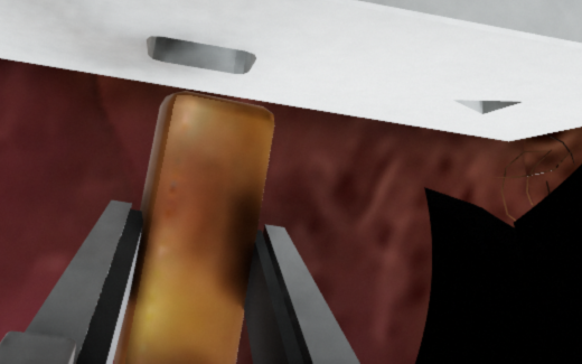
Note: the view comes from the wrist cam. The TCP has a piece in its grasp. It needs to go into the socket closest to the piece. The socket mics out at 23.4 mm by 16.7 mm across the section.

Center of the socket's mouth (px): [200, 56]
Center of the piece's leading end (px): [219, 100]
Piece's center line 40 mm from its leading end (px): [183, 305]
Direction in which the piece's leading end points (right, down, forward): [0.17, -0.98, 0.12]
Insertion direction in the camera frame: [0.13, -0.96, 0.25]
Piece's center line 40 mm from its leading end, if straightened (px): [188, 314]
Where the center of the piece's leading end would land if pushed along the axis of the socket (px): [226, 50]

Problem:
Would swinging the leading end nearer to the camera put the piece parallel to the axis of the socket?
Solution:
No

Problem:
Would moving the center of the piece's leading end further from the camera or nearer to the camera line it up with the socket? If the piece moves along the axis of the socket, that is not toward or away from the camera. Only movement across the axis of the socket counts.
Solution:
Further

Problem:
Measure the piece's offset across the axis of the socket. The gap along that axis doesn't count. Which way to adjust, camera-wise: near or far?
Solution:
Far.

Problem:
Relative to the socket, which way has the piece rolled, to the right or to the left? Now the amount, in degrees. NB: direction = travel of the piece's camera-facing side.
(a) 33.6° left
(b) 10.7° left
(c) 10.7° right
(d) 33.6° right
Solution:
c

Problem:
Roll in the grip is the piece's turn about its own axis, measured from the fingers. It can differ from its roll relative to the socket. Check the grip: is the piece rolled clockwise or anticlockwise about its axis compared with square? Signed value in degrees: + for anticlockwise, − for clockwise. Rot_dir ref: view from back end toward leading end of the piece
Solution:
-10.3

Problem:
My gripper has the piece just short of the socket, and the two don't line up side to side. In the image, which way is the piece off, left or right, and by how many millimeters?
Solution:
Right, 5.2 mm

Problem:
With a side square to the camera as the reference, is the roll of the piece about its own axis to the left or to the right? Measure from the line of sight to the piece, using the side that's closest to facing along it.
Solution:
Right

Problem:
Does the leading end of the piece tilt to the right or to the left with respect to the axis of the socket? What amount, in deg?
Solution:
Right, 1.5°

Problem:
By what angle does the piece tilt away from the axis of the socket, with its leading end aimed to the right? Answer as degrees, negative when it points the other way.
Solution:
+1.5
